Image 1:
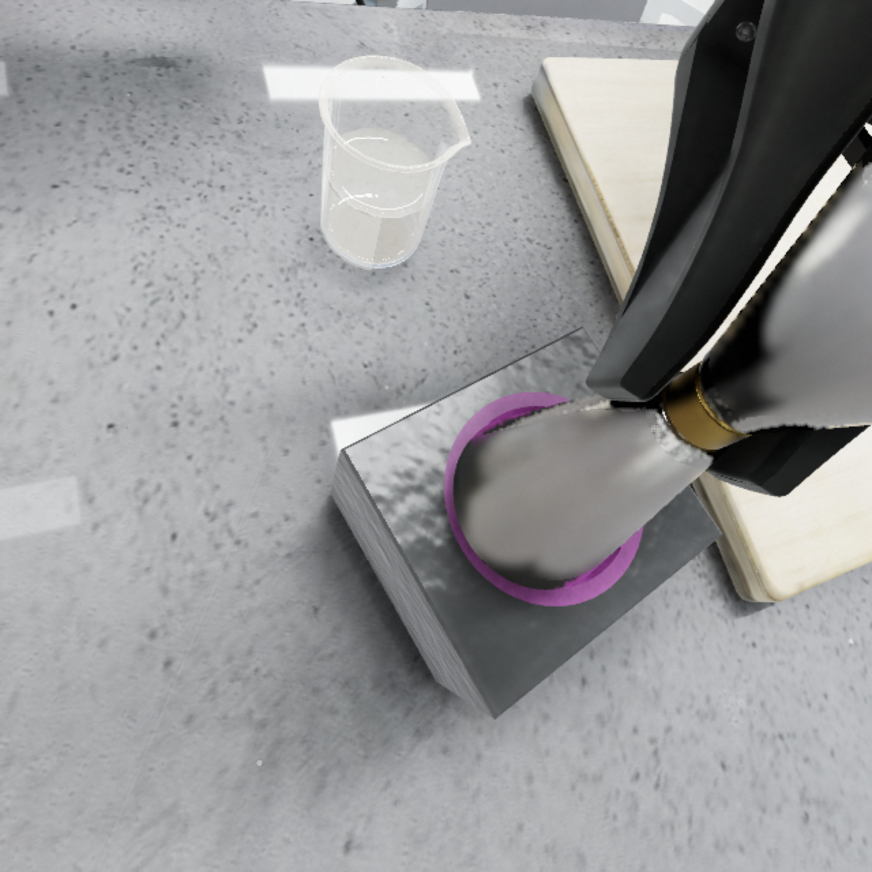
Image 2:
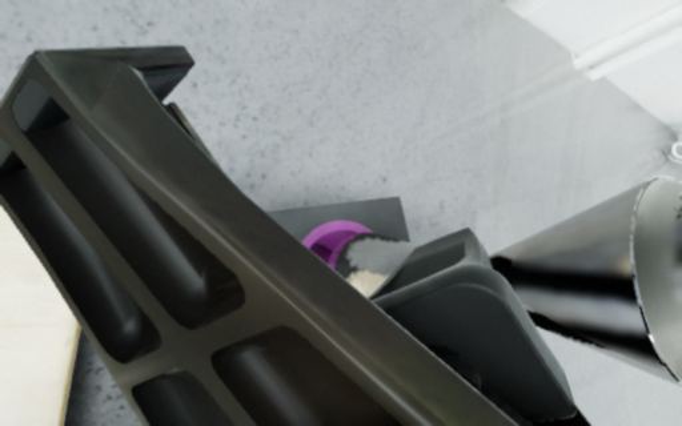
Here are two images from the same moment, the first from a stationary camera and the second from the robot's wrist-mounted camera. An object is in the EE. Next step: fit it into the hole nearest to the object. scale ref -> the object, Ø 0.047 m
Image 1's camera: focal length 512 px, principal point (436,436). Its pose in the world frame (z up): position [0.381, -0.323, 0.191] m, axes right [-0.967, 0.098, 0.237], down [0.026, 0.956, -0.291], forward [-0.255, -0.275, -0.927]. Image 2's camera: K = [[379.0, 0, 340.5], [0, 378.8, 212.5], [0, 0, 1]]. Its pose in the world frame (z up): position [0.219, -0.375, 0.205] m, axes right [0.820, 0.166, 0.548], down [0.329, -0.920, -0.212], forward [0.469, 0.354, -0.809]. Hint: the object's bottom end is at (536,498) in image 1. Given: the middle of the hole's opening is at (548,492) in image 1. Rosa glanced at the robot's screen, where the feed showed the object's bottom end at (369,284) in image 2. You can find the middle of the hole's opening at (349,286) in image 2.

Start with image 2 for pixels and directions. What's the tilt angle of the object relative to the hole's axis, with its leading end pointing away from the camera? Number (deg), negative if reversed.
+4.6

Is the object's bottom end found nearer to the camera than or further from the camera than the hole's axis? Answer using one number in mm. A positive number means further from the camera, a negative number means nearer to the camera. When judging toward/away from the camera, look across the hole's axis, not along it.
+7.2

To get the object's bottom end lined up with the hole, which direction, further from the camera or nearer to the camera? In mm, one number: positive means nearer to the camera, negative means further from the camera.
+7.2

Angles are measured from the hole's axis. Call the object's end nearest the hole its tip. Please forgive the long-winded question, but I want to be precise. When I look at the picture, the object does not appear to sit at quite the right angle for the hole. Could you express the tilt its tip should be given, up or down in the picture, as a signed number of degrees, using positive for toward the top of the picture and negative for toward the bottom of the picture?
-2.5°

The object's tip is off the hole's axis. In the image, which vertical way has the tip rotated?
Up
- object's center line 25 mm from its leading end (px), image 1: (588,470)
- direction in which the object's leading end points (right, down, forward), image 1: [-0.29, 0.35, 0.89]
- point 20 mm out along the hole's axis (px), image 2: (376,283)
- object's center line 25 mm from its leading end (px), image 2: (404,283)
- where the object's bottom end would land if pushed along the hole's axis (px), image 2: (361,284)
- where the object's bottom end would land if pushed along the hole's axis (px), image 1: (527,502)
